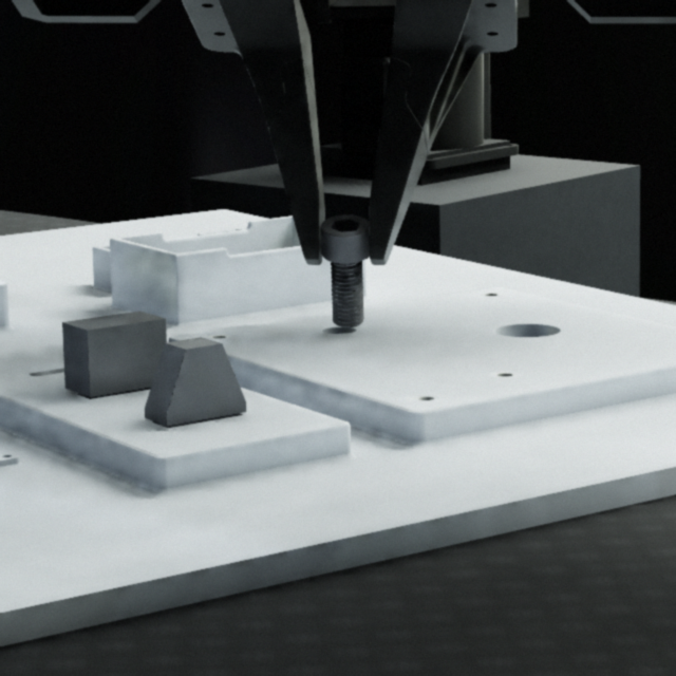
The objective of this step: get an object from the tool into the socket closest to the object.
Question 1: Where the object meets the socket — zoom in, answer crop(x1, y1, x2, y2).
crop(250, 200, 430, 380)
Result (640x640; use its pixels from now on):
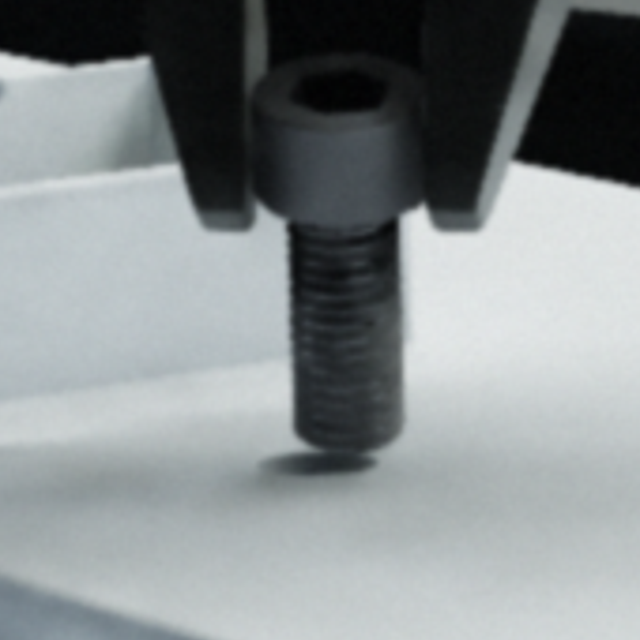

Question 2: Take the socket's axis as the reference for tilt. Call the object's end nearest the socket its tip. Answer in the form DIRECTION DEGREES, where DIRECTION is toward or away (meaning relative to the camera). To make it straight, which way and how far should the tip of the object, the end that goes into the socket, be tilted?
toward 18

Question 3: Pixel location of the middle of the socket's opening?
[316, 462]

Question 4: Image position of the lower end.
[349, 429]

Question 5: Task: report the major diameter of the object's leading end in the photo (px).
112 px

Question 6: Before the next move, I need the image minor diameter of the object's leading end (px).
54 px

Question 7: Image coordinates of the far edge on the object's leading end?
[348, 402]

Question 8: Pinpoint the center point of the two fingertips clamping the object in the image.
[341, 224]

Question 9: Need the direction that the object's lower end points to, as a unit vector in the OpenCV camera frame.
[0.03, 0.87, 0.49]

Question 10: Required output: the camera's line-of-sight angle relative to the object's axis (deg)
61°

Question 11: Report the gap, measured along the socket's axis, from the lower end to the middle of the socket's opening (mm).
3 mm

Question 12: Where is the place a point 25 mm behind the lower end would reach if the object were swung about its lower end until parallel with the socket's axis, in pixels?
[342, 94]

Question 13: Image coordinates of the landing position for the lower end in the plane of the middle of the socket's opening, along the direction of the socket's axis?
[350, 468]
